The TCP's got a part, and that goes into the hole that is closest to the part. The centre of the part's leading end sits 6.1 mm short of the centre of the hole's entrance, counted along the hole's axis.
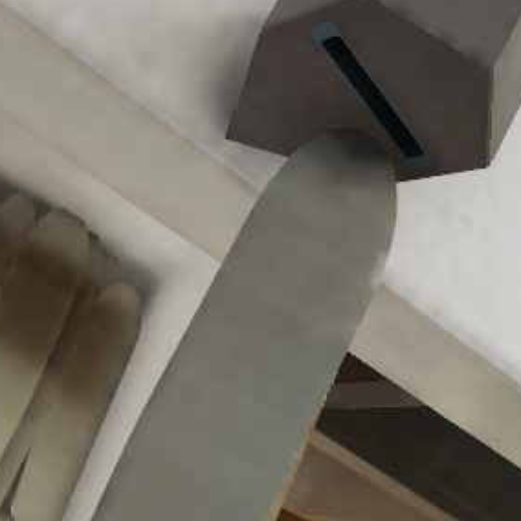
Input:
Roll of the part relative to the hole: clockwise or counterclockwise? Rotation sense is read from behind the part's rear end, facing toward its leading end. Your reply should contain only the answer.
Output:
counterclockwise
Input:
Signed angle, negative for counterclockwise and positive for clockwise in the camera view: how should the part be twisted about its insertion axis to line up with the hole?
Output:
17°
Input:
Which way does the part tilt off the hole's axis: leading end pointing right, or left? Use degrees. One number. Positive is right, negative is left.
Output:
-1
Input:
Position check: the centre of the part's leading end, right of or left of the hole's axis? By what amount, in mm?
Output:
right, 3 mm
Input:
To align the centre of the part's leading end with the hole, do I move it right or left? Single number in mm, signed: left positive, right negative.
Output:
3
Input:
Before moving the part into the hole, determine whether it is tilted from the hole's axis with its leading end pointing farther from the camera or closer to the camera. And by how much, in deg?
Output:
farther, 3°
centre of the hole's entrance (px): (374, 100)
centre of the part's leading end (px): (373, 138)
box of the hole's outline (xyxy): [319, 34, 426, 158]
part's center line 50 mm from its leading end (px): (233, 408)
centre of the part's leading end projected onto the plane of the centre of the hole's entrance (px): (390, 107)
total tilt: 3°
